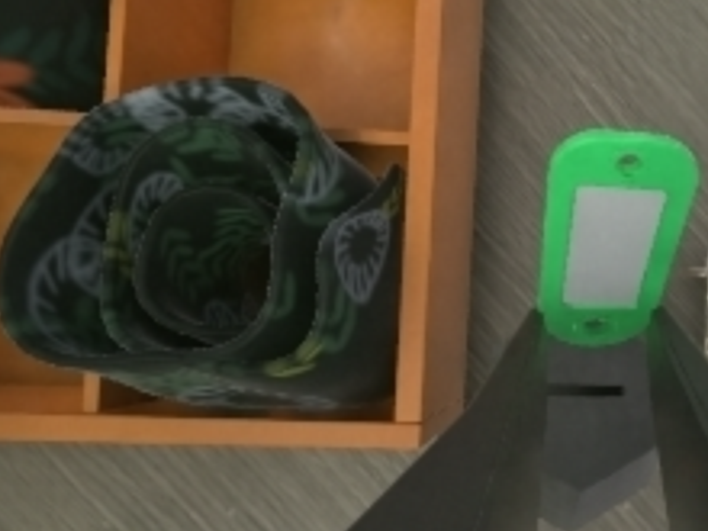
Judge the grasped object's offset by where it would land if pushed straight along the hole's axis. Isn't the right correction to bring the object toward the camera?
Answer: No
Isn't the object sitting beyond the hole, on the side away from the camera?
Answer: No
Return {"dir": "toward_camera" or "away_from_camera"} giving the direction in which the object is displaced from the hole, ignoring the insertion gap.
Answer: {"dir": "toward_camera"}
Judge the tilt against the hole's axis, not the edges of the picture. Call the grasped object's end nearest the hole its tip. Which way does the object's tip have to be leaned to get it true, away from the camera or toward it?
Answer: Away
